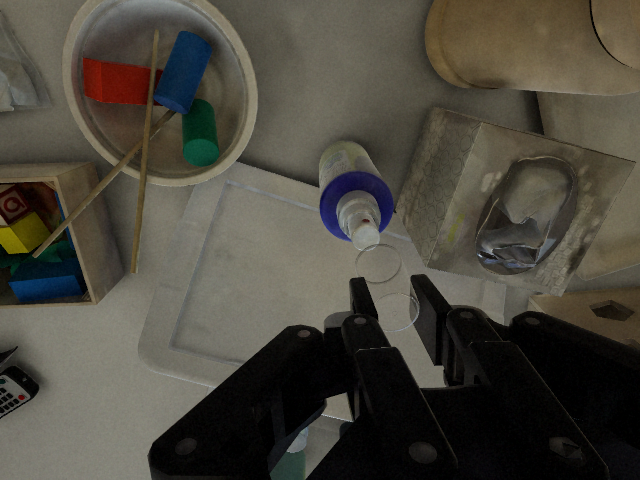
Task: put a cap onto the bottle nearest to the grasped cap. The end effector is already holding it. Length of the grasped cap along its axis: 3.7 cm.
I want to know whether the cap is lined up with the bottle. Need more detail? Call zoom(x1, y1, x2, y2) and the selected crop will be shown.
zoom(280, 180, 430, 330)
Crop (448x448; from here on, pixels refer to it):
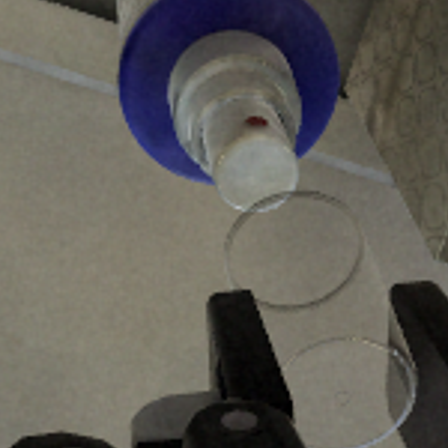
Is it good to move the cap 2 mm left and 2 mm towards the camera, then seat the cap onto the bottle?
No. Swing the cap's back end 6.2 degrees towards the camera, pivoting on its leading end. Then make that move, and guide it straight on.
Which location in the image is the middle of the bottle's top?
[256, 174]
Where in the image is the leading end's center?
[293, 251]
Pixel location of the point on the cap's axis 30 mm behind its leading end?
[331, 366]
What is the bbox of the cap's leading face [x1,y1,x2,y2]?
[223, 190, 364, 310]
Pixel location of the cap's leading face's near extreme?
[276, 193]
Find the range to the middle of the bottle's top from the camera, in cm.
21.6 cm
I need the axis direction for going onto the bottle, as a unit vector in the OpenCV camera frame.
[0.00, -0.39, 0.92]
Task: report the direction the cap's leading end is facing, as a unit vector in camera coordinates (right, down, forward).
[-0.04, -0.48, 0.88]
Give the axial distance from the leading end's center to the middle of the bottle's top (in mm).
30 mm
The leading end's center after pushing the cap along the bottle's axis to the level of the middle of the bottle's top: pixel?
[271, 180]
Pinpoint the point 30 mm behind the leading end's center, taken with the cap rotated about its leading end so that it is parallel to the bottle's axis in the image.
[324, 348]
